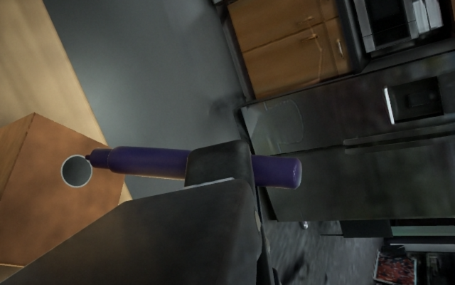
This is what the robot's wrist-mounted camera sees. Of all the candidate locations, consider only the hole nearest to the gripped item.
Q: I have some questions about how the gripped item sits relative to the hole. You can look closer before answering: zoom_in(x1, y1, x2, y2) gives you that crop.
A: zoom_in(10, 70, 170, 230)
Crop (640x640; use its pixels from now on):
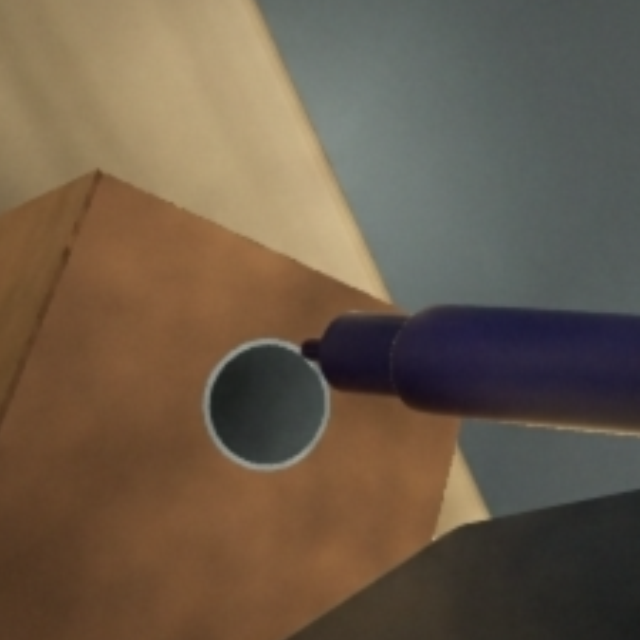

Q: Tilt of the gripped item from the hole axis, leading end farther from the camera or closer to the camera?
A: Closer

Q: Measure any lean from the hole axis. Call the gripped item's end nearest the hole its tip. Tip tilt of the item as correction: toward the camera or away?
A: As correction, the tip should be tilted 7.0° away from the camera.

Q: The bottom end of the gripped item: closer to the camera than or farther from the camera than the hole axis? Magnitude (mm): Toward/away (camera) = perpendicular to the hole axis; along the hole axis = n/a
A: Closer, 1.3 mm
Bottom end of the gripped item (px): (304, 348)
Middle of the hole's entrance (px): (269, 404)
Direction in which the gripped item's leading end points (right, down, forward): [-0.90, -0.04, 0.42]
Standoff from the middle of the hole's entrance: 11.9 mm
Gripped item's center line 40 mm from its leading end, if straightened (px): (538, 287)
